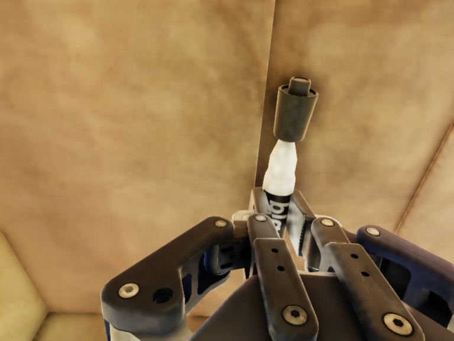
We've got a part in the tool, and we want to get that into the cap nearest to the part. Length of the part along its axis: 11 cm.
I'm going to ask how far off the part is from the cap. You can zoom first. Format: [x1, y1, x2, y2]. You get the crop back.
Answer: [220, 110, 330, 220]
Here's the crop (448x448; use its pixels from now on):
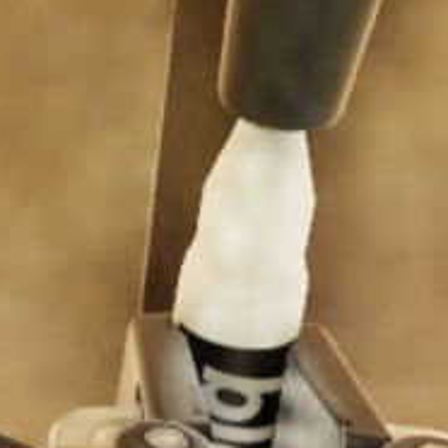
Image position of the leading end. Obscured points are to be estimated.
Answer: (272, 121)
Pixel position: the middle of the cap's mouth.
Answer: (279, 100)
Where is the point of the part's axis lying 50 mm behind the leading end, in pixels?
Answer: (213, 443)
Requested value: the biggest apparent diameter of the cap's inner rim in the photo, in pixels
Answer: 120 px
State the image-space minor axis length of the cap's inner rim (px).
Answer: 51 px
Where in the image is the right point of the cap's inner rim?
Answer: (339, 112)
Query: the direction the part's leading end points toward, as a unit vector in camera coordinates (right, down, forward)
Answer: [0.08, -0.90, -0.44]
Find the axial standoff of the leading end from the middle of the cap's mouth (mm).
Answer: 4 mm
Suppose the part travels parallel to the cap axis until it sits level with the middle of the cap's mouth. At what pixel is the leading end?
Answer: (278, 92)
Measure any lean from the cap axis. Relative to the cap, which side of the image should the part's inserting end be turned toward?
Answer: Right
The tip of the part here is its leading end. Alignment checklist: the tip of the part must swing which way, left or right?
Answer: right
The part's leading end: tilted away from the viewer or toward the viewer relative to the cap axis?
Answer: away
